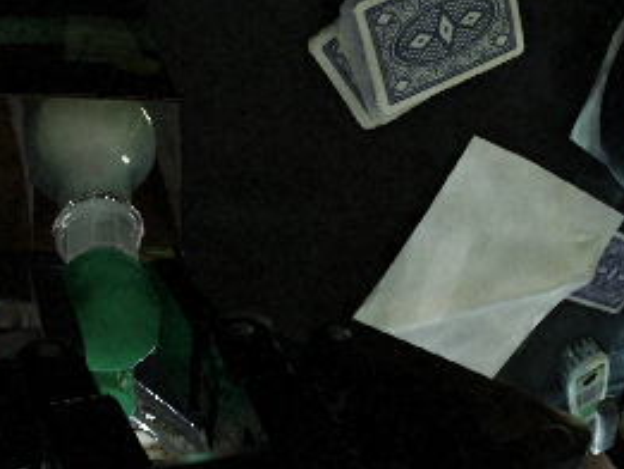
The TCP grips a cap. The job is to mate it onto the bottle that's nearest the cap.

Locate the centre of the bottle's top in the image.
(101, 270)

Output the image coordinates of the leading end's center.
(100, 290)

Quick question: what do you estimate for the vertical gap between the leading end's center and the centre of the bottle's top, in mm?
12.6 mm

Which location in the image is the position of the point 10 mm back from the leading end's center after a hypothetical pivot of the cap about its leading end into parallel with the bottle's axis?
(102, 317)

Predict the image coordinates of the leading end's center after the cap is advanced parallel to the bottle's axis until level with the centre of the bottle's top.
(97, 259)

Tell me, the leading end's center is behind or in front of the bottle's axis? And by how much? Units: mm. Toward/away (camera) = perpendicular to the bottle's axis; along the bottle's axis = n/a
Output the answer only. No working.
in front, 4.0 mm

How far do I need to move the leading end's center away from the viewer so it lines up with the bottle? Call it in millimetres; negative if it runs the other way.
4.0

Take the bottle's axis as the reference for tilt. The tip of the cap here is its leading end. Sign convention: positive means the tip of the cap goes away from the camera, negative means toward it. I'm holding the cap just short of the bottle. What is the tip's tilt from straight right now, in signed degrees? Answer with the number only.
7.6

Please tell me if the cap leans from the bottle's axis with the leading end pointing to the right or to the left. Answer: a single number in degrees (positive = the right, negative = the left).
-7.4
